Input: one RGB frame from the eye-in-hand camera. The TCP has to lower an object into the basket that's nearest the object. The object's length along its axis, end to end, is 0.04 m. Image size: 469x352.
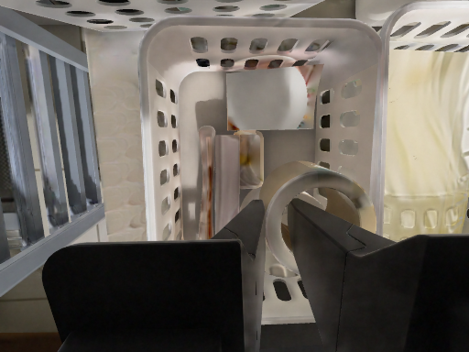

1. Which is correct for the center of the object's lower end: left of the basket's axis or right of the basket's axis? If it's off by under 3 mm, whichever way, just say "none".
right
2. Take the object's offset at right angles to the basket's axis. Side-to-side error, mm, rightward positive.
16.2 mm
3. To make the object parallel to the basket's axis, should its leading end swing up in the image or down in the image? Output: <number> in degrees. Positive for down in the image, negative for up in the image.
0
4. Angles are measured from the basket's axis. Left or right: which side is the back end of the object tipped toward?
Left
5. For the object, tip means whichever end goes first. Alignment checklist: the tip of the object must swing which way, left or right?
left
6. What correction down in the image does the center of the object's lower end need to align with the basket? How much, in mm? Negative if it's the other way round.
-7.3
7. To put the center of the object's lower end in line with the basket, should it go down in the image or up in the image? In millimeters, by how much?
up, 7.3 mm
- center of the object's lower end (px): (298, 200)
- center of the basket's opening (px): (264, 183)
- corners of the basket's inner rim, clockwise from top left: (143, 23), (383, 27), (362, 315), (157, 323)
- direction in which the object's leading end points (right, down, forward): [0.03, -0.14, 0.99]
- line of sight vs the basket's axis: 14 deg
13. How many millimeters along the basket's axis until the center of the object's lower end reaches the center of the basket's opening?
Unclear when looking along the axis: about 3 to 19 mm. A look from the side would help.
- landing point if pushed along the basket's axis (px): (294, 197)
